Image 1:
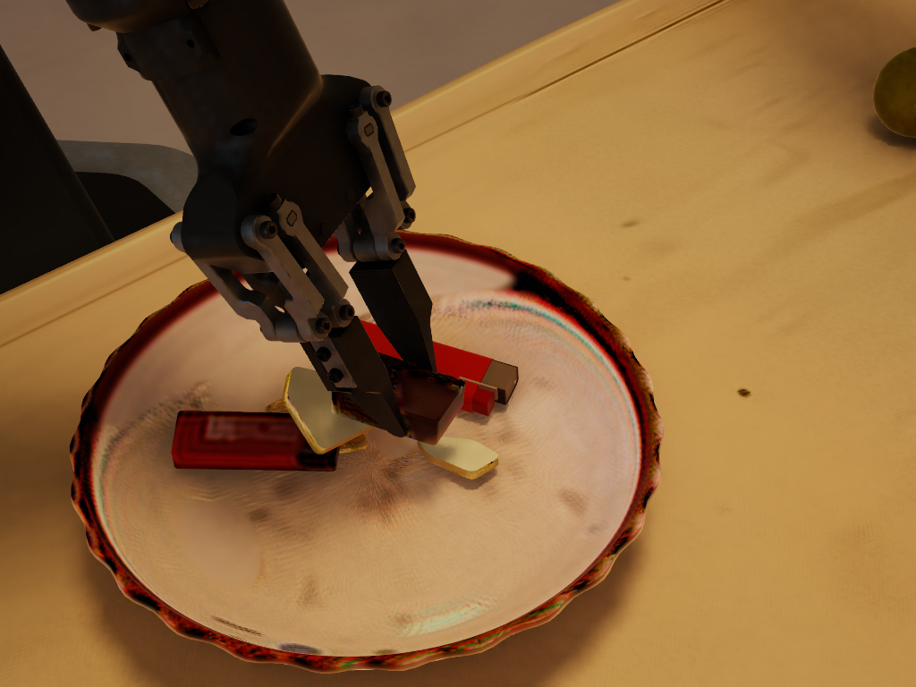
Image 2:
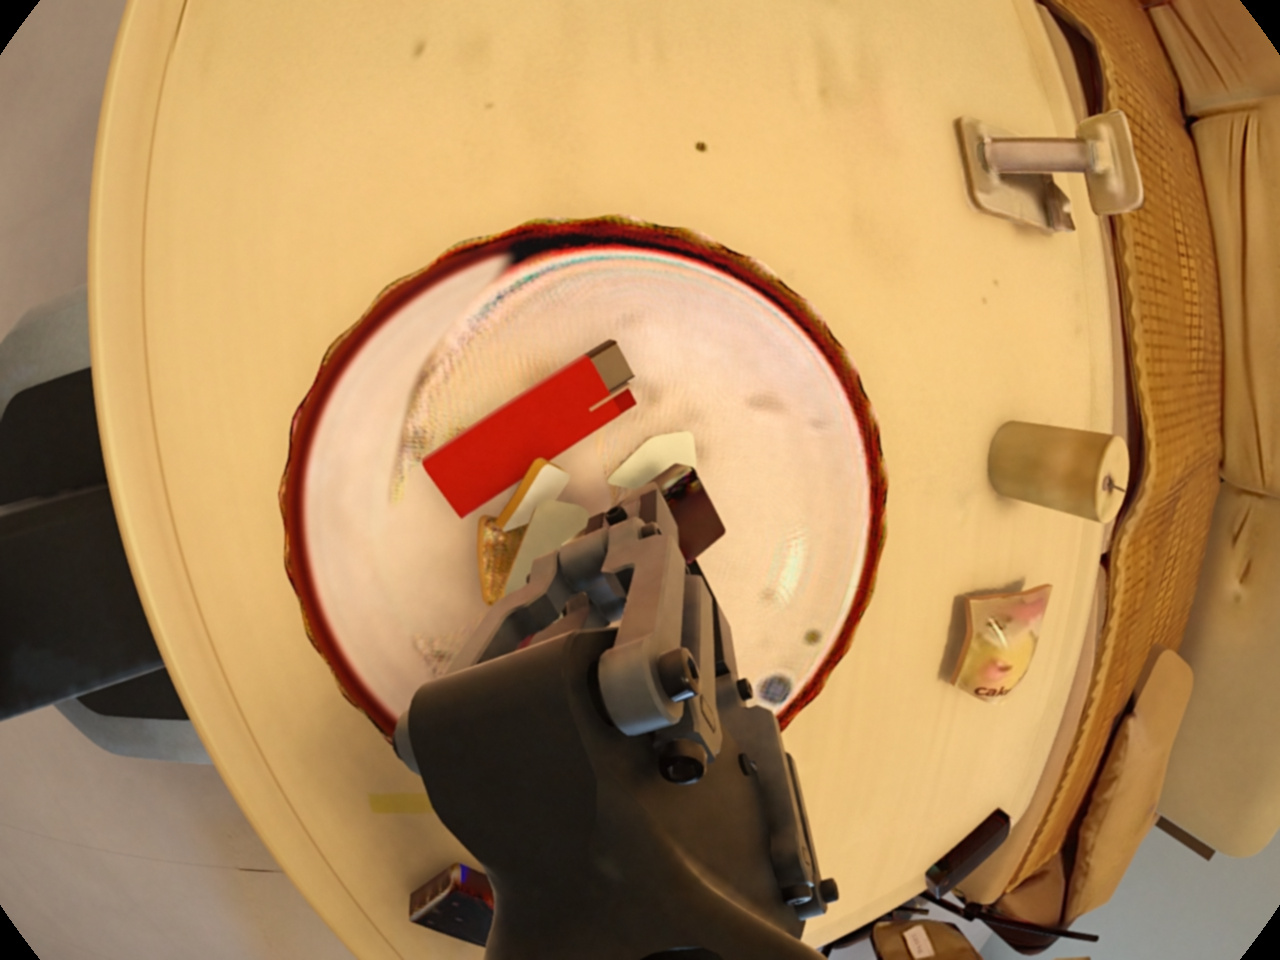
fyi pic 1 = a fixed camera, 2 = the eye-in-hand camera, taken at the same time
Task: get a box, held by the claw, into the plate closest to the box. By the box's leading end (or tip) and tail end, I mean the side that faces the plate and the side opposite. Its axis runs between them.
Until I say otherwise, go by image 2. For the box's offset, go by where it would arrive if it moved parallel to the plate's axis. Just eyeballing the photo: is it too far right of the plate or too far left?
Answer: It's too far right.
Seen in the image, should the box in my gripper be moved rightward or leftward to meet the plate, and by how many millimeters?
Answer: Leftward, 5.6 mm
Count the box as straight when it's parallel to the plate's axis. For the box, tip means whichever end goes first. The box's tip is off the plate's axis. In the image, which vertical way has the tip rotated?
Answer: Down
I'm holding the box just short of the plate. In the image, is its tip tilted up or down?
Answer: Down
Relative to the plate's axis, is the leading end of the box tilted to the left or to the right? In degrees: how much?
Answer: left, 3°
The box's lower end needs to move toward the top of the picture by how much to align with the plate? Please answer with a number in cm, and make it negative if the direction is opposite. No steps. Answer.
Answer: -0.85
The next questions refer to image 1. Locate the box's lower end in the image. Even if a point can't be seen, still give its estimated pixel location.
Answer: (394, 406)
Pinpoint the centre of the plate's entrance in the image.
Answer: (369, 414)
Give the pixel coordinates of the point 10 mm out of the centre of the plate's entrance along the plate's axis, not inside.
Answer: (367, 396)
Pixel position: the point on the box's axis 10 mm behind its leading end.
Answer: (395, 388)
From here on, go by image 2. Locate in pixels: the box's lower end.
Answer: (641, 535)
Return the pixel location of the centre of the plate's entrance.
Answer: (622, 557)
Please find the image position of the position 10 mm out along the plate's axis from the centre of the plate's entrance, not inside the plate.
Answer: (630, 567)
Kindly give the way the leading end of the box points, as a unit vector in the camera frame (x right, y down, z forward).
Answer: [-0.32, -0.13, 0.94]
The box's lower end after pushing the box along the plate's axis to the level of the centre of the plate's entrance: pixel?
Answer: (638, 532)
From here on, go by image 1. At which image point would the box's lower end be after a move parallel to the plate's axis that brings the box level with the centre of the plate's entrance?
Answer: (395, 413)
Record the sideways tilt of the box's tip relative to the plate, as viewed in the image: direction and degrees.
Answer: Left, 4°
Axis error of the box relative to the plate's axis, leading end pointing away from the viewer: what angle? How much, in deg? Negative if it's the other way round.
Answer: +2
